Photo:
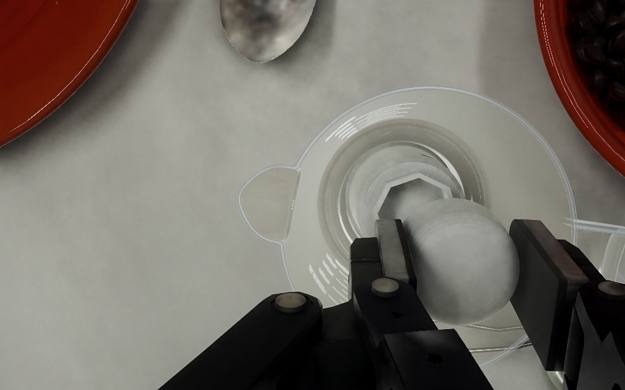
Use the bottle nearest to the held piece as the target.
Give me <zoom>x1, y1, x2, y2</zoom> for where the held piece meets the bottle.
<zoom>385, 120, 625, 360</zoom>
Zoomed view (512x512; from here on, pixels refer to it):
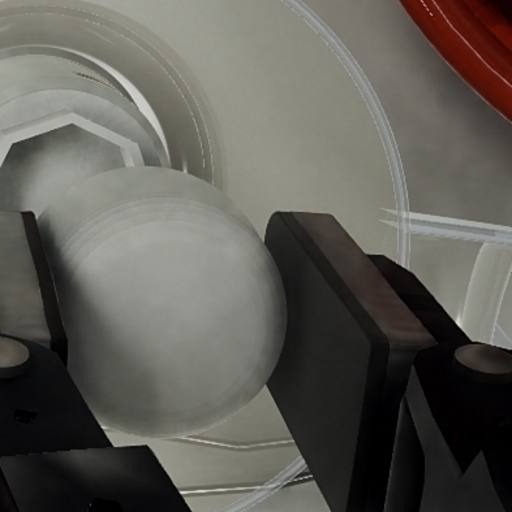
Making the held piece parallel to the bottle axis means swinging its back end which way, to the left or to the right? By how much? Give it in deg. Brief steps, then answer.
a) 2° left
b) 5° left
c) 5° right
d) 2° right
Leading end at (140, 293)
10 mm back along its center line: (156, 313)
If it were straight, that would be at (153, 309)
The difference has a component of 3.0 px to the right
At about 8.62 px/mm, that's 3.0 / 8.62 = 0.3 mm
Its back end leans asin(0.3 / 10) = 2° that way, so its leading end points to the left
Answer: a
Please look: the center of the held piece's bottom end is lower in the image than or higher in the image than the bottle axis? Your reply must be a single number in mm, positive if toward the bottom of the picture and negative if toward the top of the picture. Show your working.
Leading end at (140, 293), bottle at (66, 204)
Gap along the axis ≈ 25.3 mm
Pushed straight on, it lands at (113, 260)
Its miss has a component of 55.4 px toward the bottom of the picture
Scale that way ≈ 6.91 px/mm
Offset = 55.4 / 6.91 = 8.0 mm
Answer: 8.0
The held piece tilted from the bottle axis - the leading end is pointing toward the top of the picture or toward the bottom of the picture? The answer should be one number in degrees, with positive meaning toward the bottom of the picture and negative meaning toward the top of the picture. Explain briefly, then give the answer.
Leading end at (140, 293)
10 mm back along its center line: (156, 313)
If it were straight, that would be at (153, 309)
The difference has a component of 3.8 px toward the bottom of the picture
At about 8.38 px/mm, that's 3.8 / 8.38 = 0.5 mm
Its back end leans asin(0.5 / 10) = 3° that way, so its leading end points toward the top of the picture
Answer: -3
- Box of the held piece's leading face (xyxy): [11, 166, 270, 417]
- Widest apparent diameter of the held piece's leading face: 260 px
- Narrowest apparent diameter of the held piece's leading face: 249 px
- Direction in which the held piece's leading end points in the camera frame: [0.03, -0.13, 0.99]
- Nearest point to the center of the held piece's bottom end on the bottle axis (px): (86, 229)
